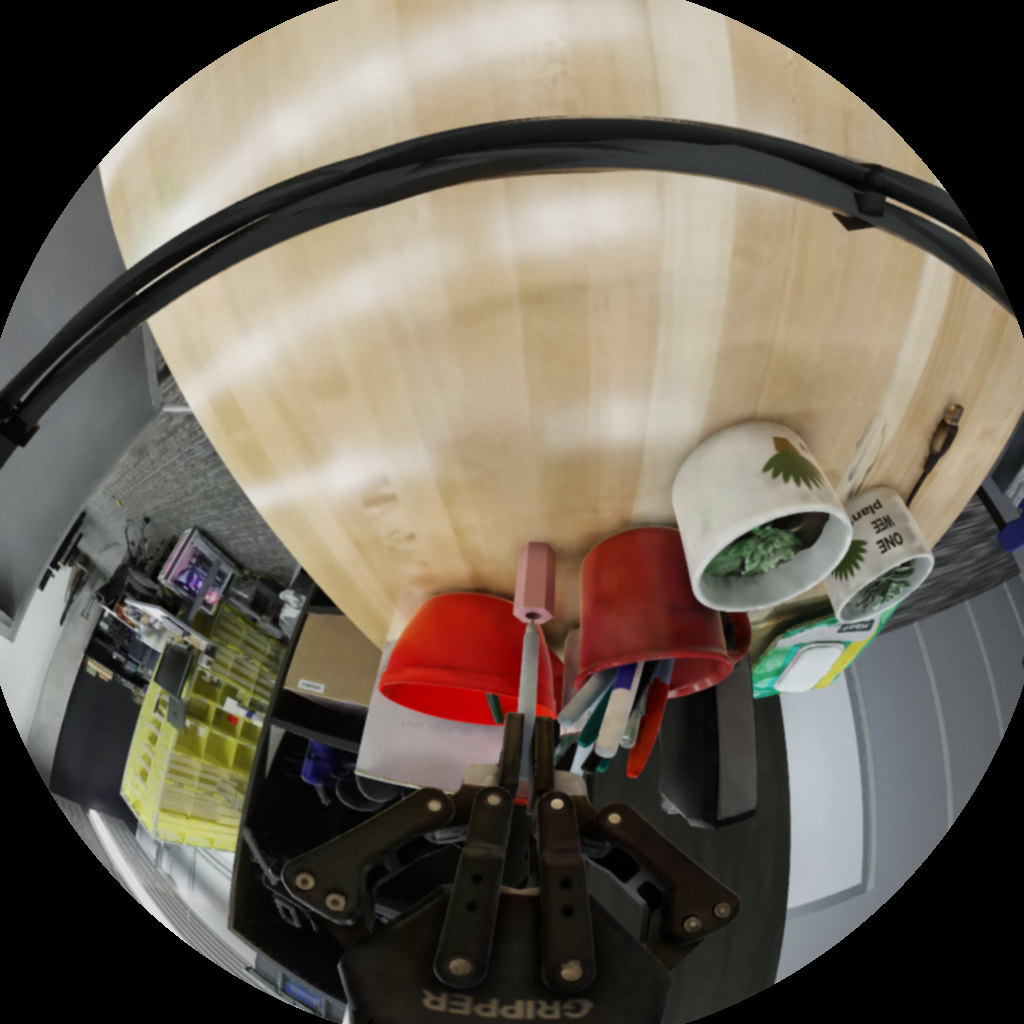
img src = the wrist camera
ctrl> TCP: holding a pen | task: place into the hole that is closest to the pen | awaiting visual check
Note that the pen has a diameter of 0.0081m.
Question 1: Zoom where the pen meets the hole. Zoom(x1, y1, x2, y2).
zoom(490, 580, 590, 680)
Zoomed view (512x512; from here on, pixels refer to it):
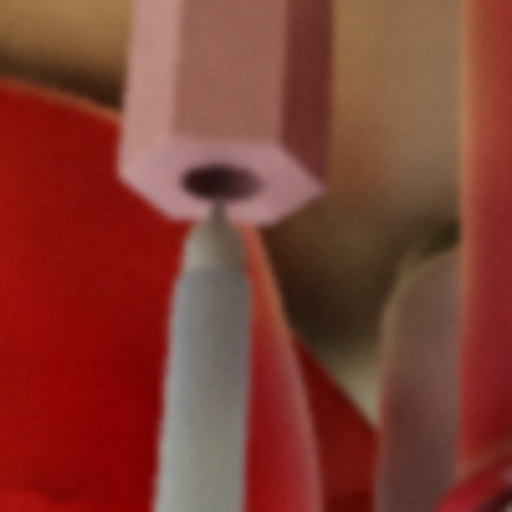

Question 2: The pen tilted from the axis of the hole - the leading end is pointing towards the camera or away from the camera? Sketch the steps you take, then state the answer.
If it were straight, the pen would be seen about 64° from end-on
It's seen about 45° from end-on
Its back end leans 64 - 45 = 19° towards the camera, so its leading end points away from the camera
Answer: Away
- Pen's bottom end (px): (219, 196)
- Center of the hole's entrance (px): (222, 184)
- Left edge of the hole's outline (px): (179, 181)
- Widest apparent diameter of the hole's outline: 86 px
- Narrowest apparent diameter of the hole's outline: 37 px
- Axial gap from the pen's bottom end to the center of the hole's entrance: 1.4 mm
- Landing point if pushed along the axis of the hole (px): (219, 184)
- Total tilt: 19°
